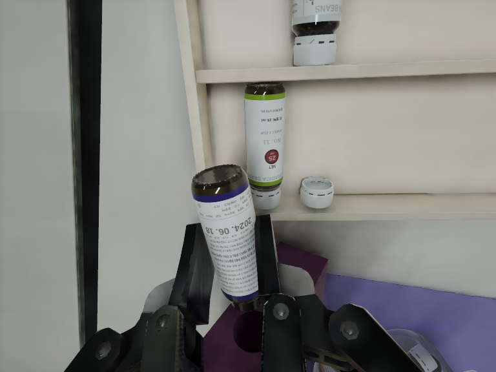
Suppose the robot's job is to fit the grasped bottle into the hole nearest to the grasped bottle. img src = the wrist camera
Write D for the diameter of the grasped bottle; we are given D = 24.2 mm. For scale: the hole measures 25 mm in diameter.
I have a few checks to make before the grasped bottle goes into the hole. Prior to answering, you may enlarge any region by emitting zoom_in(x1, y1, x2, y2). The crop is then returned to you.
zoom_in(110, 112, 370, 372)
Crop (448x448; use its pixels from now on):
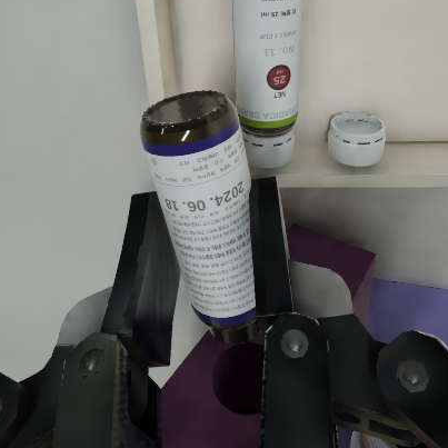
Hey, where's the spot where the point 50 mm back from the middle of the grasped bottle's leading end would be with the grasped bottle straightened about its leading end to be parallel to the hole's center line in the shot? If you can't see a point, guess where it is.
[229, 181]
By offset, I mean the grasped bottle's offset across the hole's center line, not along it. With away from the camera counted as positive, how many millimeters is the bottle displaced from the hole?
-1.0 mm
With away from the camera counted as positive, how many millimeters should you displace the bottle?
1.0 mm
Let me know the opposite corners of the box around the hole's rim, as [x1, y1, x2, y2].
[211, 342, 285, 414]
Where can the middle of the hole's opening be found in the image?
[248, 376]
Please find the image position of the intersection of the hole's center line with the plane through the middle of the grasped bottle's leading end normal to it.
[245, 314]
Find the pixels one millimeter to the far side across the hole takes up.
2.9
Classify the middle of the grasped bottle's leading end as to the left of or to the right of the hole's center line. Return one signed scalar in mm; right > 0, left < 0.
-2.3
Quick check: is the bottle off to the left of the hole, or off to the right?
It's off to the left.
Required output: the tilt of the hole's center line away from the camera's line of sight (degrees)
33°
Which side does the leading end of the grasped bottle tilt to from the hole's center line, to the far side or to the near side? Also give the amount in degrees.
Near side, 4°
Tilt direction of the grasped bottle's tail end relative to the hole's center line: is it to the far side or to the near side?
Far side
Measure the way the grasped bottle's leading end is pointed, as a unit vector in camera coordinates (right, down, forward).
[0.18, 0.89, 0.41]
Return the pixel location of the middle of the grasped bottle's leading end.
[238, 317]
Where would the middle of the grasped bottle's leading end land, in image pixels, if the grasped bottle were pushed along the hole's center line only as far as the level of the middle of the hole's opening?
[241, 379]
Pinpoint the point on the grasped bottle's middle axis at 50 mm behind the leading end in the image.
[202, 177]
